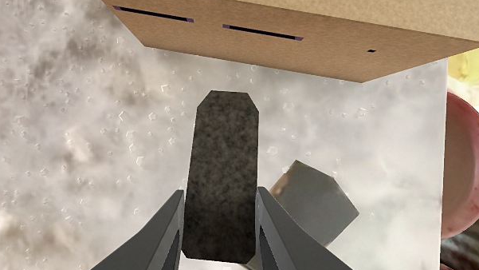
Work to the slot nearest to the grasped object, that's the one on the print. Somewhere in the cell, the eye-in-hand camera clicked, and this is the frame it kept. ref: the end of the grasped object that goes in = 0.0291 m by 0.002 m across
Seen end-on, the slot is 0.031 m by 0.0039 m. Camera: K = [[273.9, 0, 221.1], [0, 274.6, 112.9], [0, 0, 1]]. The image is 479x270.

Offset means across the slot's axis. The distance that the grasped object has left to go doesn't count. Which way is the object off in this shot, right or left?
It's off to the left.
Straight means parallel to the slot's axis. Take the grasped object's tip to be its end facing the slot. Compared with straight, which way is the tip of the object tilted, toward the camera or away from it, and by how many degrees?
Away from the camera, 5.2°
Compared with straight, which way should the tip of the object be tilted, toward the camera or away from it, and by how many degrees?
Toward the camera, 5.2°
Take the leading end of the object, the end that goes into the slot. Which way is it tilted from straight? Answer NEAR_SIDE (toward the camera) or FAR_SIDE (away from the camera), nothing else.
FAR_SIDE
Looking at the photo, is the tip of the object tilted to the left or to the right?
To the left.
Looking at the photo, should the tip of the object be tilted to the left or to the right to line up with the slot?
To the right.
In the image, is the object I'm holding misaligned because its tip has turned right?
No
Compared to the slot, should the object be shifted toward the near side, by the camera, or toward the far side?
Toward the far side, 3.8 mm.
